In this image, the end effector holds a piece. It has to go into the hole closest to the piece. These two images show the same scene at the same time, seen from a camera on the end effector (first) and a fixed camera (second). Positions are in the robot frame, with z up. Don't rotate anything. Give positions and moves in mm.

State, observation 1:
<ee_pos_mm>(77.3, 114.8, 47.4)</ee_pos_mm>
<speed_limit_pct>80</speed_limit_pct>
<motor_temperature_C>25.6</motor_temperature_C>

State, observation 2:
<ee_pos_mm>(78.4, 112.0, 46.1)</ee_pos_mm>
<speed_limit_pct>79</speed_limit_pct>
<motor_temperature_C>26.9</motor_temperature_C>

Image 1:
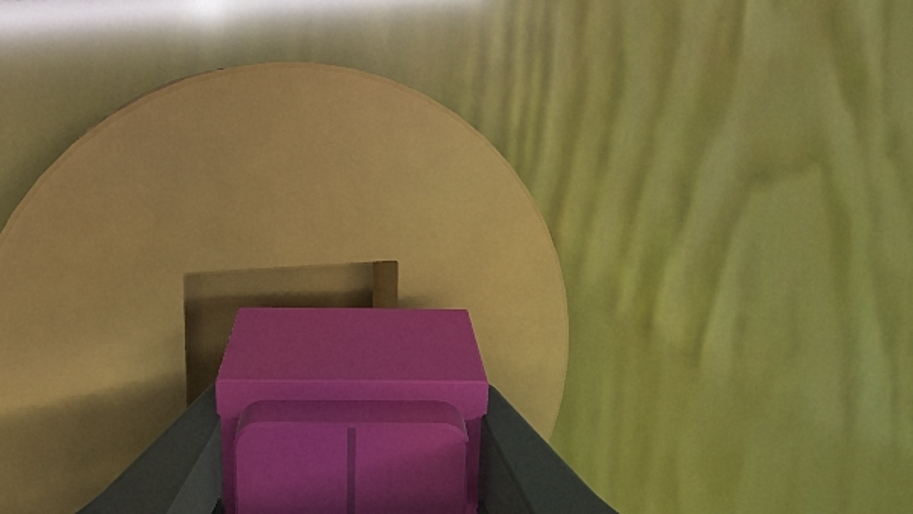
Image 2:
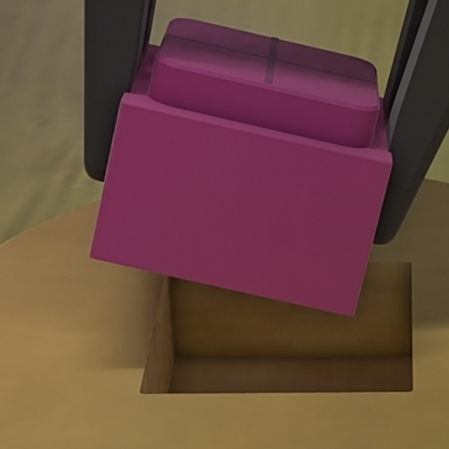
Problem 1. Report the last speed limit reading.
79%
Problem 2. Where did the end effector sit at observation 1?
(77.3, 114.8, 47.4)
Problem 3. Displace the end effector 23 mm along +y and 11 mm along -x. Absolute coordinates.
(67.4, 135.0, 46.1)
